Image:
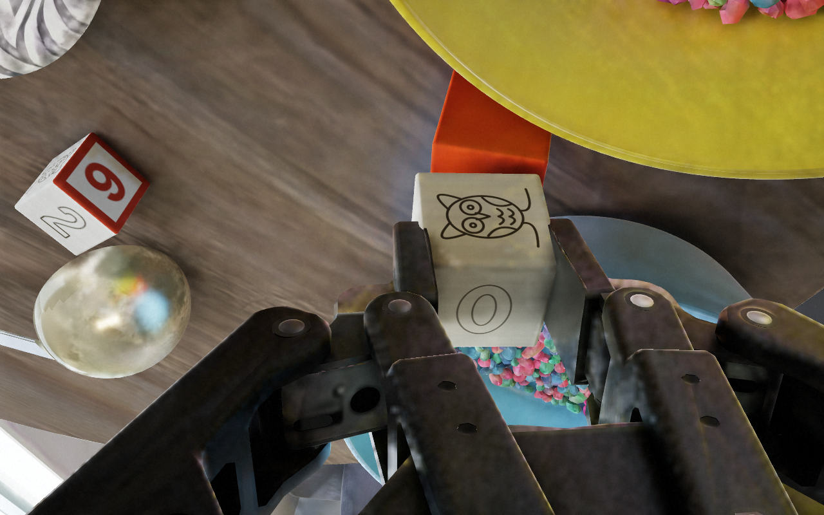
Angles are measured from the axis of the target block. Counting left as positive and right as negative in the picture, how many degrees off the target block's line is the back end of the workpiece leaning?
-14°

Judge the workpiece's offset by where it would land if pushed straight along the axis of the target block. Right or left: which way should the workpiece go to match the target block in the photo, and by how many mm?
Right, 2.2 mm

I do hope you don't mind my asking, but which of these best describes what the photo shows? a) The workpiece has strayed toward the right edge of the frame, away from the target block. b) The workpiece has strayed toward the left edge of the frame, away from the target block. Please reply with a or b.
b

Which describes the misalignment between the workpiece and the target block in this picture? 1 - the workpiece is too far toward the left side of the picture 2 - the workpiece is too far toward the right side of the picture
1
